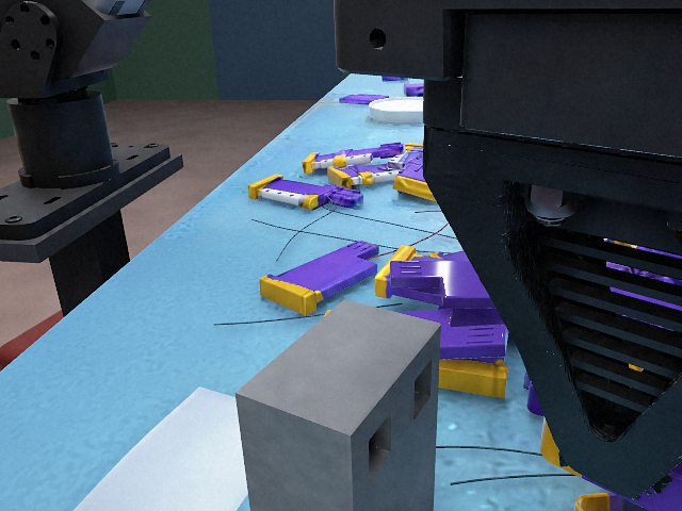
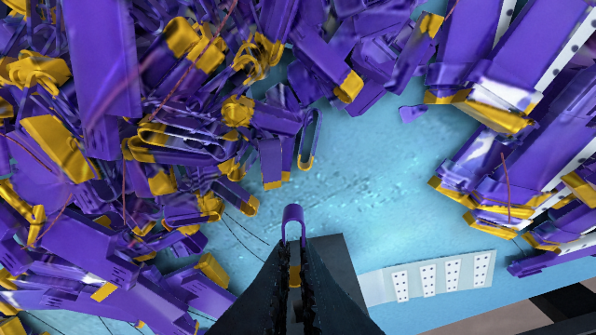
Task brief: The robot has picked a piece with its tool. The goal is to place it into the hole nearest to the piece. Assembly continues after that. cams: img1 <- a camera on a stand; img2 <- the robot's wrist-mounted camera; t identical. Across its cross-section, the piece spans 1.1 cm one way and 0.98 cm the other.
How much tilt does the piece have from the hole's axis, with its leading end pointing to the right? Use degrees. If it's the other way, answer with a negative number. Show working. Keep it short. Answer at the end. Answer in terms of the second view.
Leading end at (294, 277)
30 mm back along its center line: (293, 229)
If it were straight, that would be at (281, 230)
The difference has a component of 12.3 px to the right
At about 2.28 px/mm, that's 12.3 / 2.28 = 5.4 mm
Its rear end leans asin(5.4 / 30) = 10° that way, so its leading end points to the left
=> -10
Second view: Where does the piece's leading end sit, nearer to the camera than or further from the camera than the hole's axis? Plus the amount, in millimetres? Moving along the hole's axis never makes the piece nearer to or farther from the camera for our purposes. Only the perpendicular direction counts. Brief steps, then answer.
The second view: leading end at (294, 277), hole at (300, 310)
The first view: leading end at (544, 424), hole at (422, 389)
Let g be the gap along the axis, d the offset away from the second view's camera, and s the offset to the right in the second view
s ≈ 2.1 mm
In the second view it looks 13.4 mm out along the axis: 0.53 g + 0.85 d - 0.01 s = 13.4
In the first view it looks 28.3 mm out along the axis: 0.95 g + 0.25 d - 0.18 s = 28.3
Solving: g = 31.1 mm, d = -3.6 mm
=> 3.6 mm nearer
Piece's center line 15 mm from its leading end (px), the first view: (612, 454)
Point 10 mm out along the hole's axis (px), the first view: (460, 400)
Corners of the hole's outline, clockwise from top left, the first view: (431, 358), (430, 396), (413, 420), (414, 381)
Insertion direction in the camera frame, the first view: [-0.86, -0.18, 0.47]
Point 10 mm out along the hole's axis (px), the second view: (296, 299)
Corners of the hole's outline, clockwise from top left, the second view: (291, 300), (308, 298), (310, 321), (290, 323)
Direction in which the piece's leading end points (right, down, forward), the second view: [0.01, 0.93, 0.37]
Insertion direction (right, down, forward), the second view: [0.19, 0.91, 0.38]
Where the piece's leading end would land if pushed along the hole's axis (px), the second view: (305, 315)
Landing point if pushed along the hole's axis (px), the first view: (418, 385)
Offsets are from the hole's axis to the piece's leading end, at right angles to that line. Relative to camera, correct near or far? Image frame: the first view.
Far
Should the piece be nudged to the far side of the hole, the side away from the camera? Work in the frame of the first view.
Yes
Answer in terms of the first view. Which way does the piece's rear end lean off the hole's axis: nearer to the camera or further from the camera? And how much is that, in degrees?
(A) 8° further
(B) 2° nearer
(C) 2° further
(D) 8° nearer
D
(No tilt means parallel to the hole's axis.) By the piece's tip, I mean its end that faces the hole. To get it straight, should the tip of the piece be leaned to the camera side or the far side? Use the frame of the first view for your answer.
Lean it 8° to the camera side.
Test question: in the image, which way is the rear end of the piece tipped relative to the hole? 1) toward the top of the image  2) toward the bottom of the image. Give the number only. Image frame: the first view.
2
